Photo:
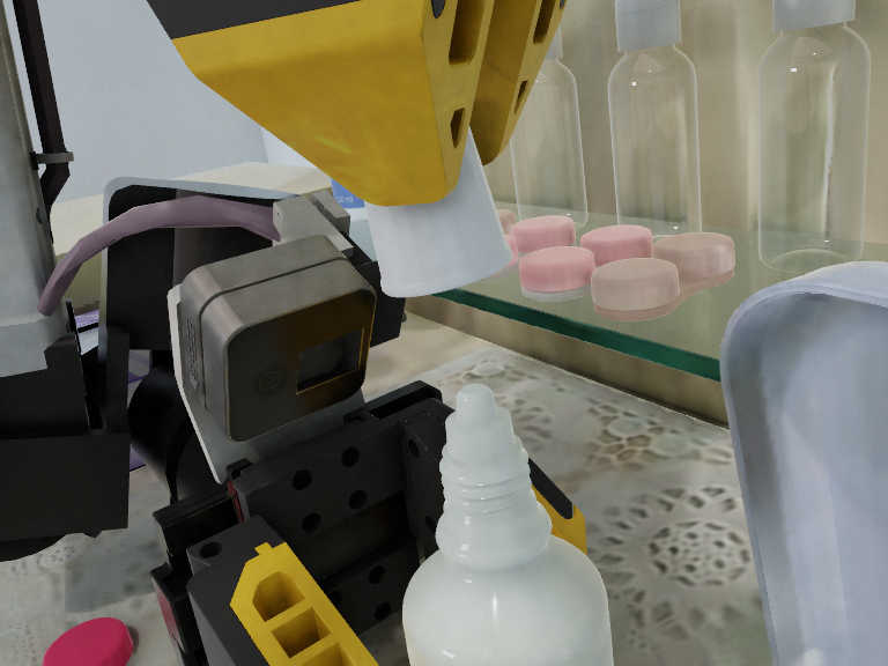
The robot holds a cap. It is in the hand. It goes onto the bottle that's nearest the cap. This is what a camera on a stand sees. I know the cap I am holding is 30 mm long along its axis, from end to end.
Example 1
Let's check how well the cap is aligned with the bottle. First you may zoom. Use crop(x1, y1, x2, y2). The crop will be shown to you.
crop(310, 170, 610, 470)
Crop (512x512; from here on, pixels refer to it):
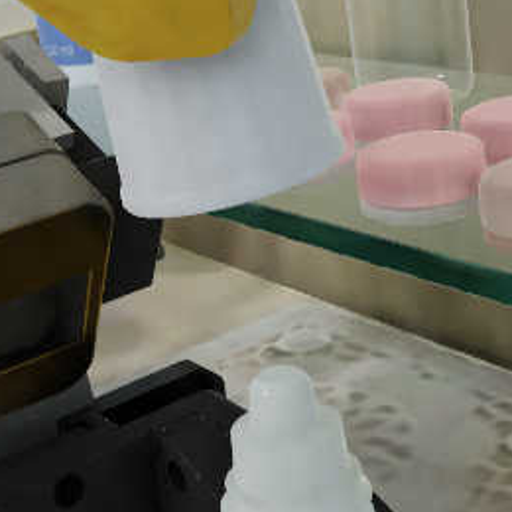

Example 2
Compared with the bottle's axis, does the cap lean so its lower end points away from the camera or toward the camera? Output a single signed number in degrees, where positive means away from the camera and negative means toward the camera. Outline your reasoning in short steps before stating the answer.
If it were straight, the cap would be seen about 74° from end-on
It's seen about 77° from end-on
Its rear end leans 77 - 74 = 3° away from the camera, so its lower end points toward the camera
Final answer: -3

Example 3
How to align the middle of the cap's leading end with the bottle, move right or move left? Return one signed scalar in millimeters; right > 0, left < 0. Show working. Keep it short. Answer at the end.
Lower end at (234, 177), bottle at (278, 374)
Gap along the axis ≈ 23.3 mm
Pushed straight on, it lands at (265, 372)
Its miss has a component of 12.4 px left
Scale that way ≈ 8.79 px/mm
Offset = 12.4 / 8.79 = 1.4 mm
Final answer: +1.4

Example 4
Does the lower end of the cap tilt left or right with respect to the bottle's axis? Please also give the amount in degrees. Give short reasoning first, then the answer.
Lower end at (234, 177)
10 mm back along its center line: (210, 88)
If it were straight, that would be at (220, 86)
The difference has a component of 10.4 px left
At about 9.48 px/mm, that's 10.4 / 9.48 = 1.1 mm
Its rear end leans asin(1.1 / 10) = 6° that way, so its lower end points right
Final answer: 6 deg right

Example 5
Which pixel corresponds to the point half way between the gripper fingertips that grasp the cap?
(212, 20)

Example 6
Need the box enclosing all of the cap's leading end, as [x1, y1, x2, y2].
[124, 140, 346, 219]

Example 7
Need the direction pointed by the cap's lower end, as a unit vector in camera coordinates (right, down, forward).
[0.26, 0.92, 0.30]

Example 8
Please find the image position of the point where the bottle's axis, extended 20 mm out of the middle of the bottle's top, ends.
(252, 206)
